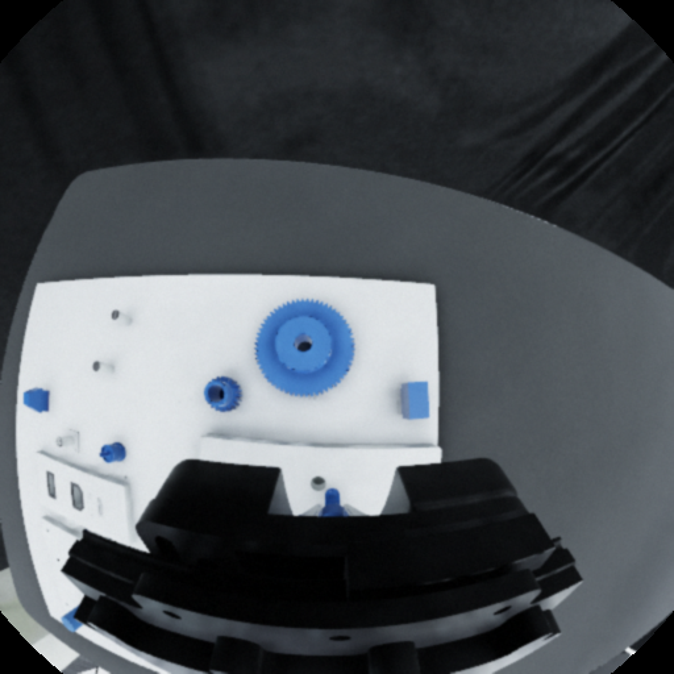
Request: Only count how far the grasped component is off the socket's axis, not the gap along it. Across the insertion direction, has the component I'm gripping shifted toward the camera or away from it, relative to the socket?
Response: It has shifted away from the camera.

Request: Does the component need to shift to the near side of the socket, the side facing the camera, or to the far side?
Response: near

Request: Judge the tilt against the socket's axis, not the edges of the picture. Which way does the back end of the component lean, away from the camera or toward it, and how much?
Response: Away from the camera, 15 degrees.

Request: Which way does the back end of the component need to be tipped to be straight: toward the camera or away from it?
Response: The back end needs to be tipped toward the camera.

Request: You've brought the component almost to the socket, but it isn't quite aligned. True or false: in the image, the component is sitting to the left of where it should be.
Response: False

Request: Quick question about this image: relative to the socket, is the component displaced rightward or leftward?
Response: It's displaced rightward.

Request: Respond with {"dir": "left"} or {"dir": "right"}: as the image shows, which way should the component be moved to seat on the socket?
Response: {"dir": "left"}
